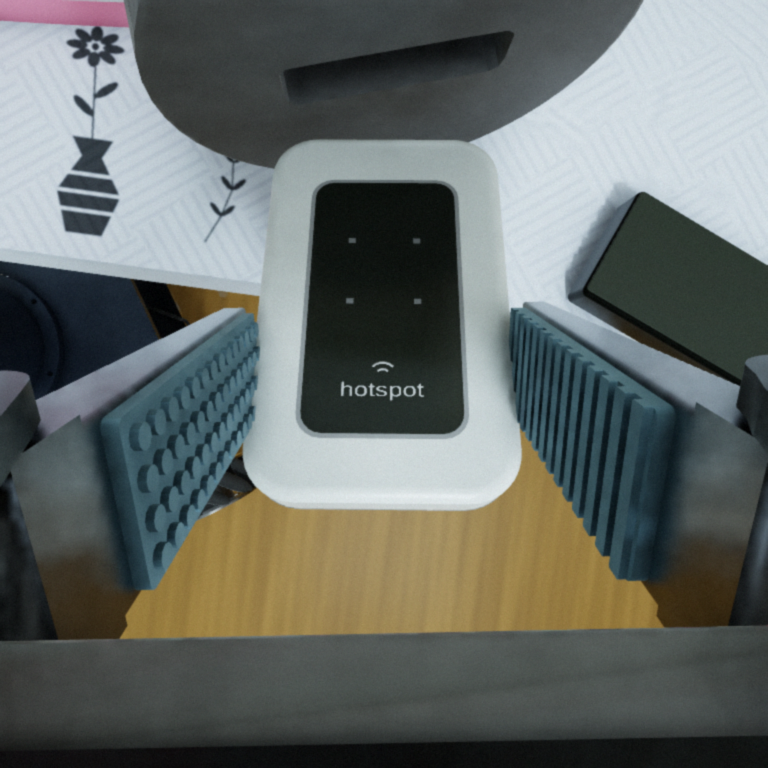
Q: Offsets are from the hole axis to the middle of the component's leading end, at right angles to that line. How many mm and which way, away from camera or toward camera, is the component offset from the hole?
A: 8 mm away from the camera.
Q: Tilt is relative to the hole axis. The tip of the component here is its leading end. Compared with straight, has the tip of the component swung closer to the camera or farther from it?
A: farther
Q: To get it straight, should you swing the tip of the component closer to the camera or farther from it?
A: closer
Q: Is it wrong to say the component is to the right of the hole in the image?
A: Yes
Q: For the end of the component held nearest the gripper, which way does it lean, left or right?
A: left
